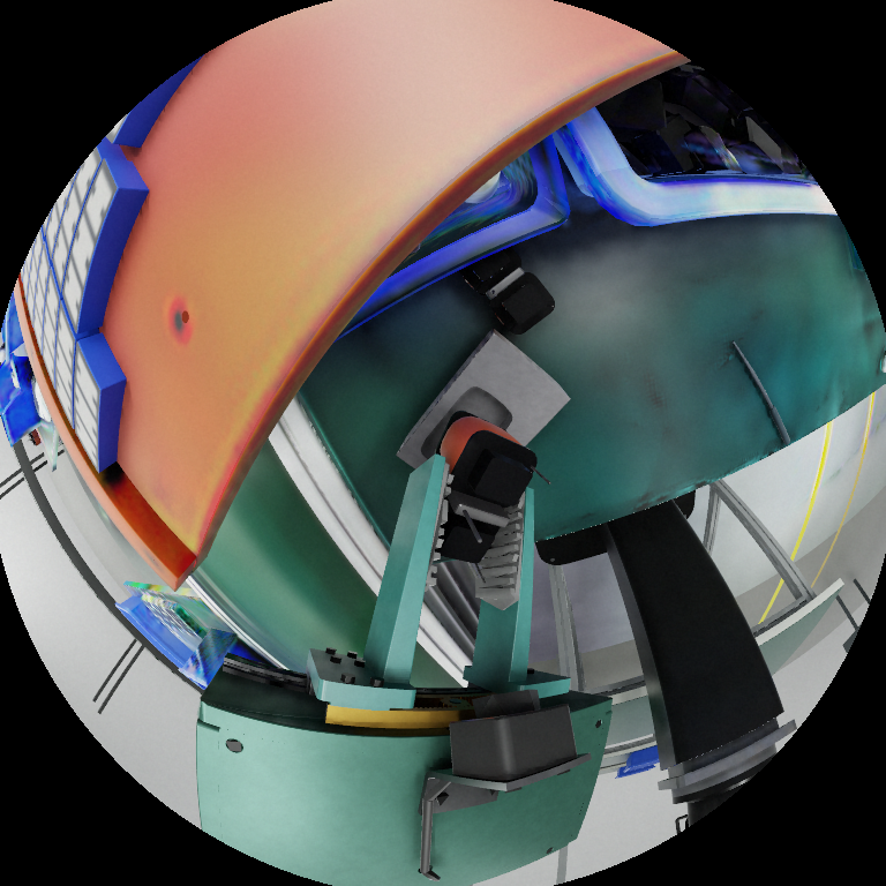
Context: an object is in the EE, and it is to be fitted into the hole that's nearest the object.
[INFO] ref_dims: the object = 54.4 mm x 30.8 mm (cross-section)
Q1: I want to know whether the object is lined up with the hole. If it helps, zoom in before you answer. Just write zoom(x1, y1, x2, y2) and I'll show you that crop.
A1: zoom(300, 360, 590, 650)
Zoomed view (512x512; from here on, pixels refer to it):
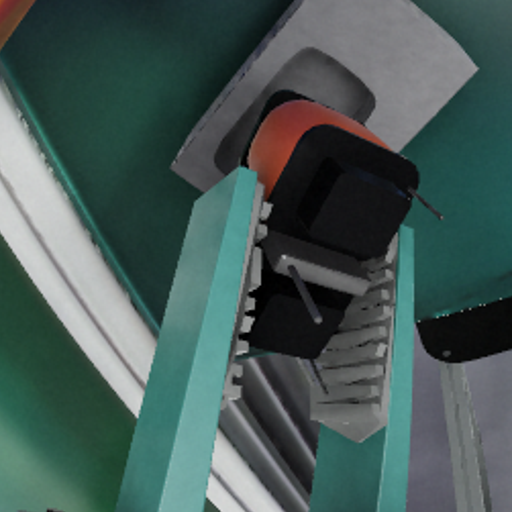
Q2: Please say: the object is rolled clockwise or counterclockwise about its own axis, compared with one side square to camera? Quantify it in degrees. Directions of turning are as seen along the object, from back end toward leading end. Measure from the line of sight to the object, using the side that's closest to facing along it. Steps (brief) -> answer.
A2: Across its leading end, its midline runs from (236, 278) to (326, 105)
Square to the camera, that would run from (192, 249) to (366, 143)
So it's rolled about 35° counterclockwise
Final answer: 35 deg counterclockwise
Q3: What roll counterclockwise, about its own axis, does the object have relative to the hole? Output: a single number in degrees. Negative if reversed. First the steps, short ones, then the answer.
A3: Across its leading end, its midline runs from (236, 278) to (326, 105)
Matched to the hole, that would run from (221, 273) to (341, 114)
So it's rolled about 10° counterclockwise
Final answer: 10
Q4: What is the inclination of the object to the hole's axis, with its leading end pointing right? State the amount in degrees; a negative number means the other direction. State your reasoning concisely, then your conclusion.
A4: Leading end at (279, 196)
50 mm back along its center line: (349, 311)
If it were straight, that would be at (252, 334)
The difference has a component of 89.9 px right
At about 5.47 px/mm, that's 89.9 / 5.47 = 16.4 mm
Its back end leans asin(16.4 / 50) = 19° that way, so its leading end points left
Final answer: -19
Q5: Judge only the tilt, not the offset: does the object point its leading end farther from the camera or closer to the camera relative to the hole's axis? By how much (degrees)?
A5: 8 deg farther
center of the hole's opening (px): (291, 132)
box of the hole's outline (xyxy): [213, 47, 376, 206]
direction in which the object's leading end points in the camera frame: [-0.21, -0.34, 0.92]
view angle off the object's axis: 29 deg
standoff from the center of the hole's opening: 41.2 mm
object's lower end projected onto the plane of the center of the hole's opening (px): (291, 131)
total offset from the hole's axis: 0.1 mm
